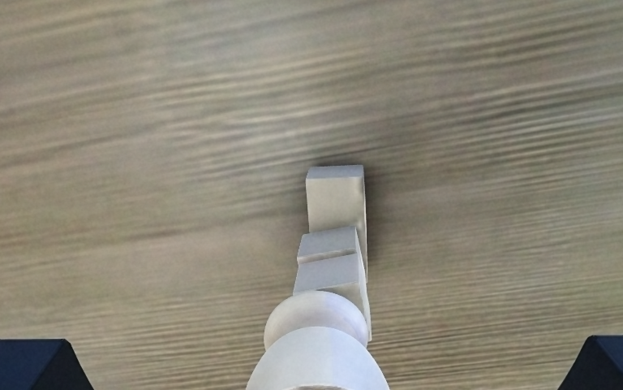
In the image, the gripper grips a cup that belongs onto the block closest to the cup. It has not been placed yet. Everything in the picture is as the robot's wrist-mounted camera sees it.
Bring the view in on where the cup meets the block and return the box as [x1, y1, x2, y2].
[240, 210, 420, 390]
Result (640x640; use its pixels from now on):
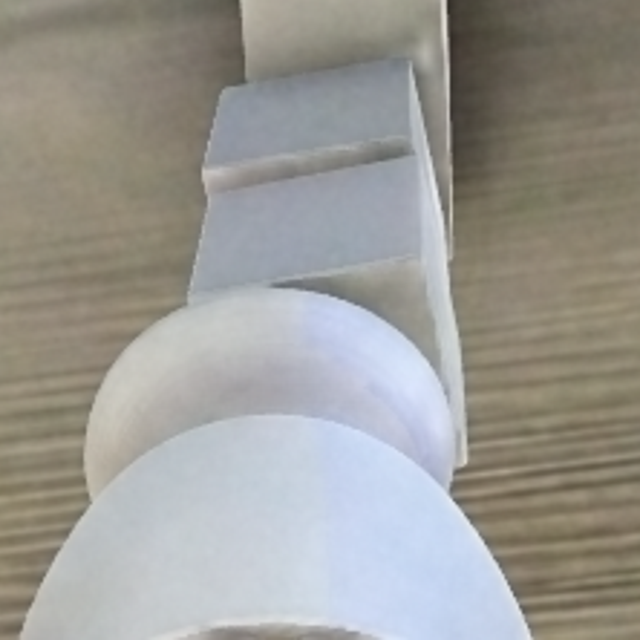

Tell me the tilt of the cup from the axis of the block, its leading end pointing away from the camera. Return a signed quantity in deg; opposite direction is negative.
0

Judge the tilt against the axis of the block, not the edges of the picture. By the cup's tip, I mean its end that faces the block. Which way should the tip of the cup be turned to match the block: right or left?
Right

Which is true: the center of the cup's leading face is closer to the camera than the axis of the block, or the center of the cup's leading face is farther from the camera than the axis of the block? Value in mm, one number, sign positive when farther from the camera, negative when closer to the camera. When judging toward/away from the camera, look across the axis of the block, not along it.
-2

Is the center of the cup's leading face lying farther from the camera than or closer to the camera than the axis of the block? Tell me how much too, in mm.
closer, 2 mm
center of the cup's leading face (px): (269, 448)
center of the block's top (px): (328, 388)
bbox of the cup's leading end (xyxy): [87, 286, 452, 600]
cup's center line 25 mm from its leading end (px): (272, 596)
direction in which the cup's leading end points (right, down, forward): [0.00, -0.31, 0.95]
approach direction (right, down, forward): [0.06, -0.31, 0.95]
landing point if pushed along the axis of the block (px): (276, 372)
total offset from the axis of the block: 7 mm
